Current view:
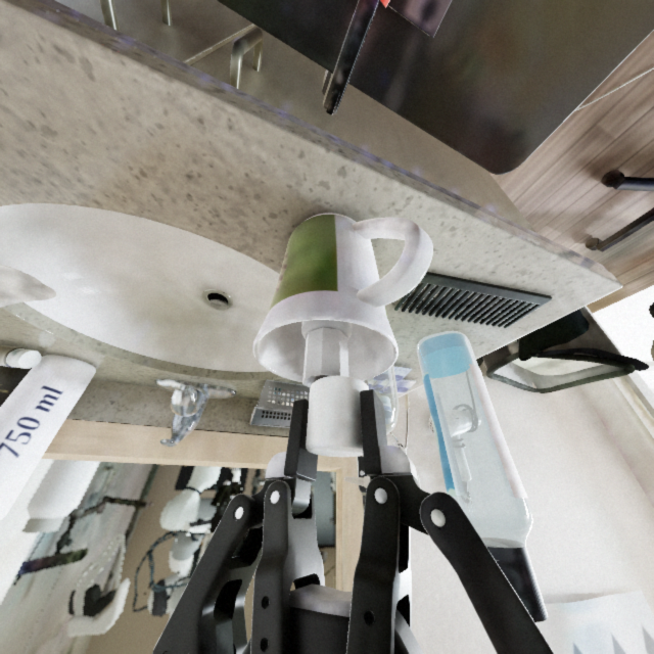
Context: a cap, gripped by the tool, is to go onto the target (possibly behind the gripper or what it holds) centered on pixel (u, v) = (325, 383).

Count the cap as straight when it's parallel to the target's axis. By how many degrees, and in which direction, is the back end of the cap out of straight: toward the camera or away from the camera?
2.5°, toward the camera
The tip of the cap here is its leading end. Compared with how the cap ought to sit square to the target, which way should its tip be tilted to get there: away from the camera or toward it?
Toward it
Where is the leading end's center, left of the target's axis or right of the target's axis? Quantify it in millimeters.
Right, 8.4 mm
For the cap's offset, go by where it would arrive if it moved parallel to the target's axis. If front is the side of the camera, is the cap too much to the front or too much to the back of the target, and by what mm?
Too much to the front, 4.5 mm.
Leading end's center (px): (339, 387)
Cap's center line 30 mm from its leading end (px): (339, 443)
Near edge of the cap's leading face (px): (340, 374)
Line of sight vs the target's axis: 69.0°
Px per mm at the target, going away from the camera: 0.6
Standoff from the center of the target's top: 4.2 mm
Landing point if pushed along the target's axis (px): (339, 380)
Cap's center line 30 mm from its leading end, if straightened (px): (340, 443)
